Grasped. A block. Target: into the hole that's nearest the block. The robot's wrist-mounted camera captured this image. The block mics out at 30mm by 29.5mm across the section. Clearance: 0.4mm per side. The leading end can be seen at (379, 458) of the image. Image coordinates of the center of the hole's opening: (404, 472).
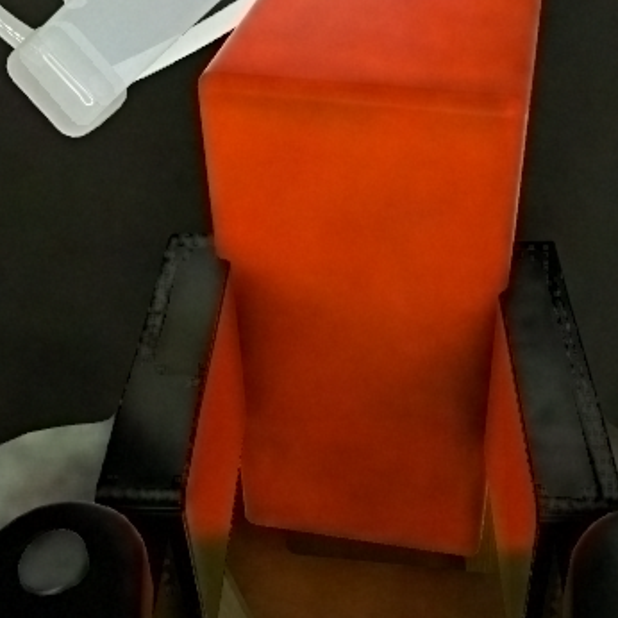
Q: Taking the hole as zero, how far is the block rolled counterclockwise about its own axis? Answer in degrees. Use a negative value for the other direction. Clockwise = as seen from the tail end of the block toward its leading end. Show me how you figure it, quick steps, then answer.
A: Across its leading end, its midline runs from (273, 443) to (489, 473)
Matched to the hole, that would run from (270, 456) to (489, 459)
So it's rolled about 10° clockwise
Answer: -10

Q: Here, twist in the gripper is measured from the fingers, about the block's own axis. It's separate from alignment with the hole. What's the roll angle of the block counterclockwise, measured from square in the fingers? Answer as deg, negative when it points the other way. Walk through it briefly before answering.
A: Across its leading end, its midline runs from (273, 443) to (489, 473)
Square in the fingers, that would run from (270, 457) to (489, 458)
So it's rolled about 10° clockwise
Answer: -10

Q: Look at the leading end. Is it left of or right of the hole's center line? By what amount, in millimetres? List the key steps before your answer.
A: Leading end at (379, 458), hole at (404, 472)
Gap along the axis ≈ 2.5 mm
Pushed straight in, it lands at (377, 470)
Its miss has a component of 26.9 px left
Scale that way ≈ 7.34 px/mm
Offset = 26.9 / 7.34 = 3.7 mm
Answer: left, 3.7 mm

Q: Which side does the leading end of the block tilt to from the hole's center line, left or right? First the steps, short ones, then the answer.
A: Leading end at (379, 458)
50 mm back along its center line: (383, 124)
If it were straight, that would be at (445, 130)
The difference has a component of 62.2 px left
At about 9.56 px/mm, that's 62.2 / 9.56 = 6.5 mm
Its tail end leans asin(6.5 / 50) = 7° that way, so its leading end points right
Answer: right

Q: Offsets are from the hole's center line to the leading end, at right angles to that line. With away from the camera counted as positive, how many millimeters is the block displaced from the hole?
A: -0.8 mm
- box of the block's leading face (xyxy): [243, 372, 498, 563]
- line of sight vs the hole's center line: 43°
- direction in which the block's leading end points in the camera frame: [0.01, 0.79, 0.61]
